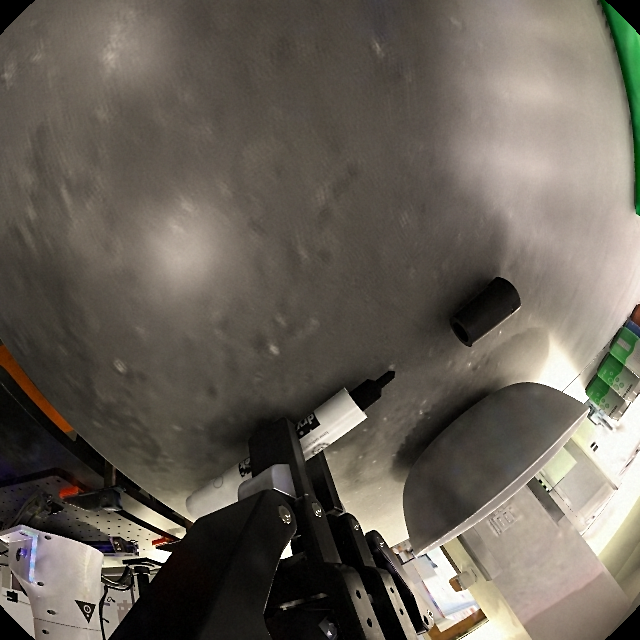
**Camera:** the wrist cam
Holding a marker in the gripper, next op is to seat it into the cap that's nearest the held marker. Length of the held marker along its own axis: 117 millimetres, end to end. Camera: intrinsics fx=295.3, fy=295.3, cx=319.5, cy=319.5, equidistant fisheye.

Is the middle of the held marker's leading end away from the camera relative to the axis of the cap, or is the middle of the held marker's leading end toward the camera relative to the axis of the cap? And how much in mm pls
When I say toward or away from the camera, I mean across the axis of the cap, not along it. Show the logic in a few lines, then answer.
Leading end at (395, 371), cap at (460, 332)
Gap along the axis ≈ 34.2 mm
Pushed straight in, it lands at (457, 325)
Its miss has a component of 1.4 px toward the camera
Scale that way ≈ 0.79 px/mm
Offset = 1.4 / 0.79 = 1.8 mm
Final answer: toward, 1.8 mm
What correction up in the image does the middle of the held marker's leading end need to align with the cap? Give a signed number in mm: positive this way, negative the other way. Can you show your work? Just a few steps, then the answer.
Leading end at (395, 371), cap at (460, 332)
Gap along the axis ≈ 34.2 mm
Pushed straight in, it lands at (457, 325)
Its miss has a component of 6.8 px up in the image
Scale that way ≈ 2.25 px/mm
Offset = 6.8 / 2.25 = 3.0 mm
Final answer: -3.0
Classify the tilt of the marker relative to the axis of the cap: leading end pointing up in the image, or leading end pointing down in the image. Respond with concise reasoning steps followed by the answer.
Leading end at (395, 371)
50 mm back along its center line: (301, 442)
If it were straight, that would be at (296, 434)
The difference has a component of 9.4 px down in the image
At about 2.31 px/mm, that's 9.4 / 2.31 = 4.1 mm
Its tail end leans asin(4.1 / 50) = 5° that way, so its leading end points up in the image
Final answer: up
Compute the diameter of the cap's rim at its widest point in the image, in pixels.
24 px
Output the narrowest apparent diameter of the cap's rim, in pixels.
8 px
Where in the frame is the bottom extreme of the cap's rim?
(467, 341)
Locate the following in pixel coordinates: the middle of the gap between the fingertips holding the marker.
(284, 441)
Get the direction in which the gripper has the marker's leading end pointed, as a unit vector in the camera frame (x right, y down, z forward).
[0.79, -0.61, 0.03]
